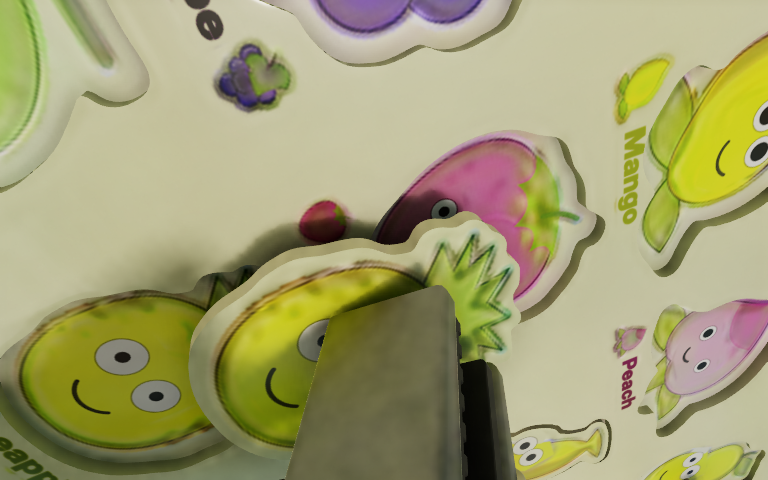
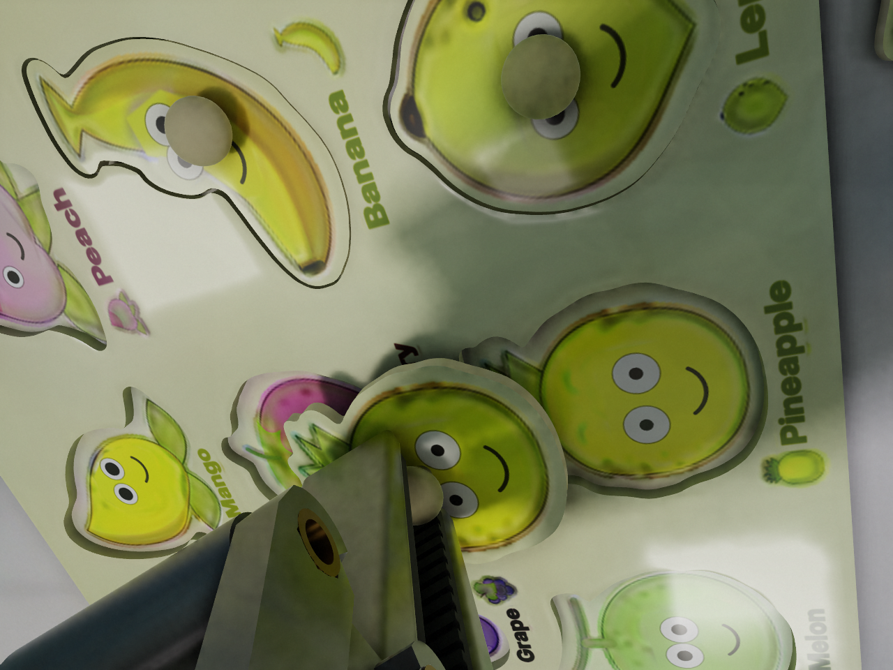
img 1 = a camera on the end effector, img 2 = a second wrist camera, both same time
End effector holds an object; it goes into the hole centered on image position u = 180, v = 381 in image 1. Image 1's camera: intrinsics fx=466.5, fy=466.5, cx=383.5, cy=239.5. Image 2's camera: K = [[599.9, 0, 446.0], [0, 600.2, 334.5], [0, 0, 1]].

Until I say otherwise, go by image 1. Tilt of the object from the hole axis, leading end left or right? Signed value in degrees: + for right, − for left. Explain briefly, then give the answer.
Leading end at (367, 339)
10 mm back along its center line: (381, 378)
If it were straight, that would be at (379, 378)
The difference has a component of 1.7 px right
At about 5.63 px/mm, that's 1.7 / 5.63 = 0.3 mm
Its tail end leans asin(0.3 / 10) = 2° that way, so its leading end points left
So: -2
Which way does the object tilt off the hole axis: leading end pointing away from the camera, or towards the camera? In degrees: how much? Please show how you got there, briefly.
If it were straight, the object would be seen about 44° from end-on
It's seen about 44° from end-on
Its tail end leans 44 - 44 = 0°
So: 0°
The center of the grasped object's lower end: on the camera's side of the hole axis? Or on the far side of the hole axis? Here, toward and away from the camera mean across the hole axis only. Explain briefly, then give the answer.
Image 1: leading end at (367, 339), hole at (180, 381)
Image 2: leading end at (422, 468), hole at (601, 405)
Let g be the gap along the axis, d the offset away from image 1's camera, and s the offset to the right in image 1
s ≈ 36.5 mm
In image 1 it looks -8.6 mm out along the axis: 0.72 g + 0.68 d - 0.16 s = -8.6
In image 2 it looks 13.7 mm out along the axis: 0.52 g - 0.84 d - 0.15 s = 13.7
Solving: g = 11.2 mm, d = -15.9 mm
So: camera's side
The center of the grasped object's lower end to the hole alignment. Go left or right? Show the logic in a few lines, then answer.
Leading end at (367, 339), hole at (180, 381)
Gap along the axis ≈ 11.3 mm
Pushed straight in, it lands at (355, 303)
Its miss has a component of 180.0 px right
Scale that way ≈ 4.93 px/mm
Offset = 180.0 / 4.93 = 36.5 mm
So: left
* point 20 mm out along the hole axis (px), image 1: (167, 468)
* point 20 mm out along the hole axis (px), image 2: (603, 461)
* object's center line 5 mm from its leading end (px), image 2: (415, 483)
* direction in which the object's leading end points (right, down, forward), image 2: [0.24, -0.42, 0.88]
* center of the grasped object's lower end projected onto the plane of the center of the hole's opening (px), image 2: (433, 439)
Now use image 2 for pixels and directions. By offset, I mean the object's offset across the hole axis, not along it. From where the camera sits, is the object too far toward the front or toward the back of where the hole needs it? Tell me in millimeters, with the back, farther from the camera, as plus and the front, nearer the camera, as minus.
+18.8 mm
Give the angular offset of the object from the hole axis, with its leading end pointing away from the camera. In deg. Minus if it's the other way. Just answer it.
0
